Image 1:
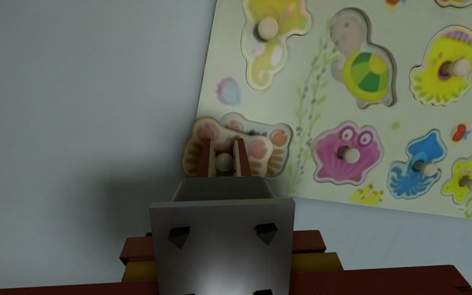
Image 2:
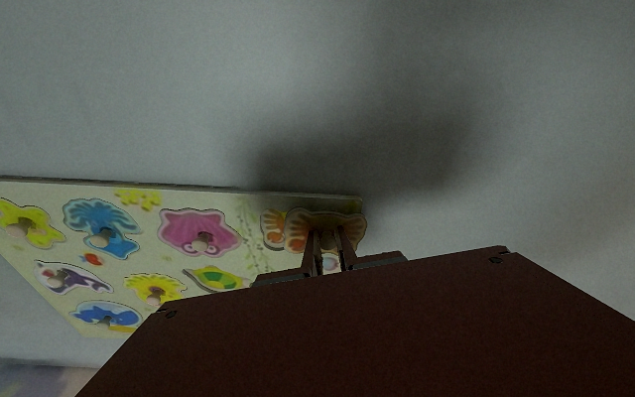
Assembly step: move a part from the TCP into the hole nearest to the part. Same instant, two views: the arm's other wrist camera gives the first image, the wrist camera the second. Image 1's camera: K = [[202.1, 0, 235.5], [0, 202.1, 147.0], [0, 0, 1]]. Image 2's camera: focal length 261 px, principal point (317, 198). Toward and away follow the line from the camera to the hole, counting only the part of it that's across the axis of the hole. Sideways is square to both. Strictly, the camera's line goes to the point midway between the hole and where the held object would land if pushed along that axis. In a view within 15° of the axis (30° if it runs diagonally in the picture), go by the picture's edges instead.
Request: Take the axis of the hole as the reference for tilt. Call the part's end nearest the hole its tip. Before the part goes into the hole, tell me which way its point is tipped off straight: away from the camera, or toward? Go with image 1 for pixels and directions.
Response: Away
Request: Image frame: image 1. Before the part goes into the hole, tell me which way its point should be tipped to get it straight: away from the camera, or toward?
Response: Toward
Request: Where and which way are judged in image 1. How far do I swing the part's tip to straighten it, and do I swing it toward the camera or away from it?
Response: 4°, toward the camera
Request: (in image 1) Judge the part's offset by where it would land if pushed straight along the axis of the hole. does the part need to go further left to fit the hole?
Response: no
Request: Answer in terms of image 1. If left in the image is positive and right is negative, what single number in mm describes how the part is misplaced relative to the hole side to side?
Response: +19.1 mm
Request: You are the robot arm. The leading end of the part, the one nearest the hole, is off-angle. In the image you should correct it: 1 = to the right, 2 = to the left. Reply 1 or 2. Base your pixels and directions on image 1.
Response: 2
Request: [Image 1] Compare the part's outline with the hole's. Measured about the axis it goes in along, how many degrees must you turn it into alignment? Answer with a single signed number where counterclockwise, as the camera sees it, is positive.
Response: +6 degrees
